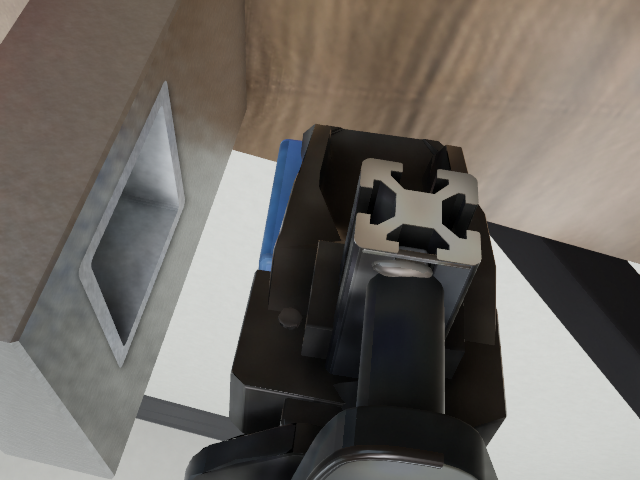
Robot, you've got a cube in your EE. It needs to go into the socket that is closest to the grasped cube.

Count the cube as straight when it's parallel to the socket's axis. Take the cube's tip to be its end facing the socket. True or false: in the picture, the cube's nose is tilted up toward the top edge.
False

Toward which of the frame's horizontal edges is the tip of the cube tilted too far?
Toward the bottom edge

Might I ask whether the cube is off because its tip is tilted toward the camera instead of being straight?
Yes

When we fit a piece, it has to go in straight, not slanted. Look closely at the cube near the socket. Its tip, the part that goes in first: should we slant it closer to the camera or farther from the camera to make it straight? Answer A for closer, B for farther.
B

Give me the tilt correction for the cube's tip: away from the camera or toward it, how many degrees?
Away from the camera, 5°
